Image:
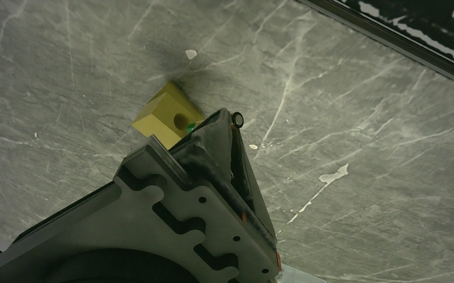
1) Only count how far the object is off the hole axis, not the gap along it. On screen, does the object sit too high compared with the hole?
No
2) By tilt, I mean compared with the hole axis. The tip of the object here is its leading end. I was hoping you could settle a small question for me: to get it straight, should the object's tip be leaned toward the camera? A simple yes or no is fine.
No
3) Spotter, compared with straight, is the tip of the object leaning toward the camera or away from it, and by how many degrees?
Toward the camera, 6.7°
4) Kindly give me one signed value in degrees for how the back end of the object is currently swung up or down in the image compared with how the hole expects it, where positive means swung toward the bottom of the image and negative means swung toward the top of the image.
+4.7°
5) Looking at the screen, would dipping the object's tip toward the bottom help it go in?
Yes
